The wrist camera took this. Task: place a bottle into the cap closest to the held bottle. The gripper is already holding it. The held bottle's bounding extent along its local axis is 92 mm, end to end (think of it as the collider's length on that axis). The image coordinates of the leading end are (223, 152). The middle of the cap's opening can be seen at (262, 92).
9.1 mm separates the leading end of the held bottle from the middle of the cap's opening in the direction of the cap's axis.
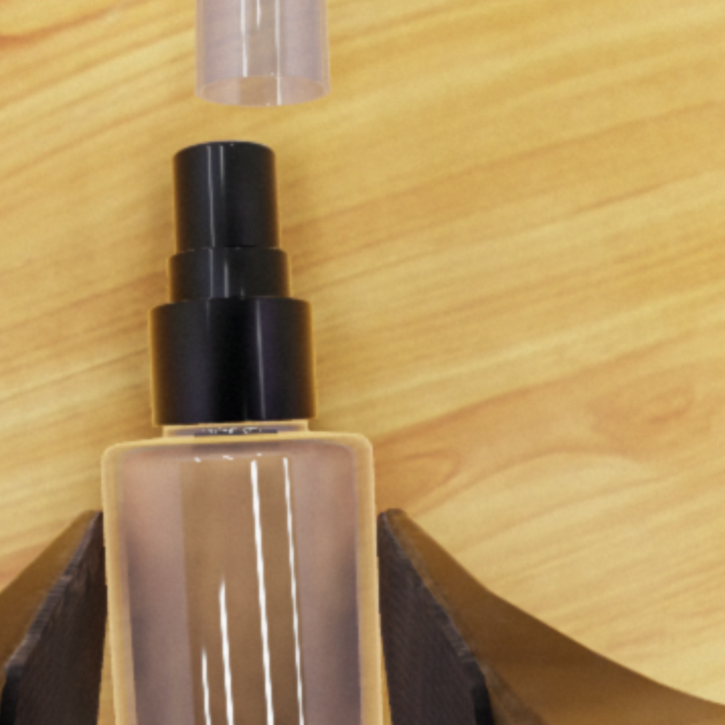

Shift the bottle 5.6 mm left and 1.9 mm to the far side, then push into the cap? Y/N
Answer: No. That move goes the wrong way. Tilt the bottle's rear end 5° to the far side, pivoting on its leading end. Move the bottle 5.6 mm right and 1.9 mm to the far side. Then slide it straight in.
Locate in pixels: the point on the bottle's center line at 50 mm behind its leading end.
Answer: (239, 514)
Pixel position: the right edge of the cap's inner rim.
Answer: (324, 91)
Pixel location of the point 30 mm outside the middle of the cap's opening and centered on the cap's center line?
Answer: (266, 301)
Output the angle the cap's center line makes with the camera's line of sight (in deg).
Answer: 76°
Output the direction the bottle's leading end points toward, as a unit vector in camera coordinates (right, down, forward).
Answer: [-0.04, -1.00, 0.07]
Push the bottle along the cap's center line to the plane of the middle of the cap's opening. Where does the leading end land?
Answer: (222, 89)
